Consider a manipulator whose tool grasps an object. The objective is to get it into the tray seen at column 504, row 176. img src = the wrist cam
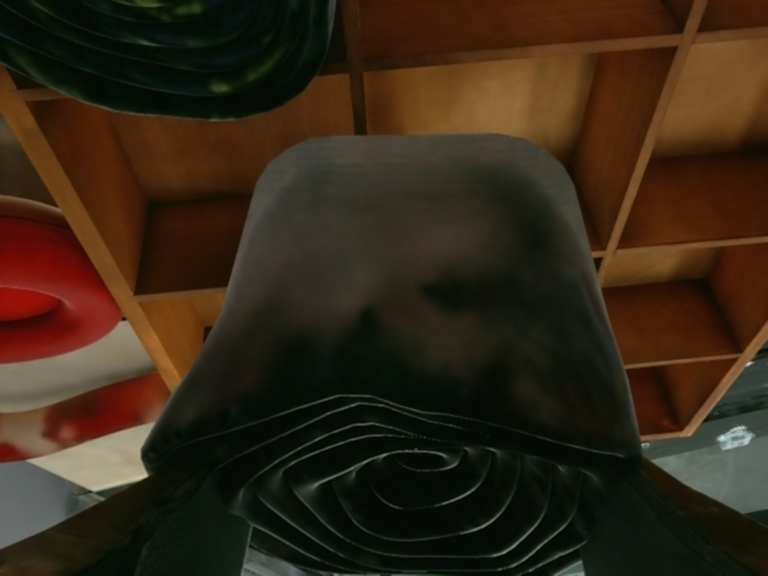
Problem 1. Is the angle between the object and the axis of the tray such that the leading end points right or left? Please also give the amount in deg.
6 degrees right
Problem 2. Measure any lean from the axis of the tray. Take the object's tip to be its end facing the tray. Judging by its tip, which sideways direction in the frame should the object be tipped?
Left
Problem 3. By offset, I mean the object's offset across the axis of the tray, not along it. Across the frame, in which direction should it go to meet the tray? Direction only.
right
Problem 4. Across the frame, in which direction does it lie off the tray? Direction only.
left
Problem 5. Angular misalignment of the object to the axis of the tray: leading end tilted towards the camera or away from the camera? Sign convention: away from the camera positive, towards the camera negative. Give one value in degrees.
7
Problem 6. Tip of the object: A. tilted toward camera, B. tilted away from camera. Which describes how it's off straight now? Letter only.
B
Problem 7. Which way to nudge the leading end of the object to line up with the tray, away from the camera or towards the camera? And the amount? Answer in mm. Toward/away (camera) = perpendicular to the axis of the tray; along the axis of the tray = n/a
11 mm away
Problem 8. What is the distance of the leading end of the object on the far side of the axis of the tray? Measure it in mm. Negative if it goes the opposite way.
-11
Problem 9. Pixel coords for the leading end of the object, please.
(411, 261)
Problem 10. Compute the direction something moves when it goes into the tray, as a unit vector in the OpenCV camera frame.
[-0.09, -0.79, 0.60]
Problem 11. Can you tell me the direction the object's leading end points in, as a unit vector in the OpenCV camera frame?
[0.03, -0.74, 0.67]
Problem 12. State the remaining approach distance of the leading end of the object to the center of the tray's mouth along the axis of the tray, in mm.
33 mm
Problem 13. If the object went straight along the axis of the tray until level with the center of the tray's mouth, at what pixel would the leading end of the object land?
(397, 175)
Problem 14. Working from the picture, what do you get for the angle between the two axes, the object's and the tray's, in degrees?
9
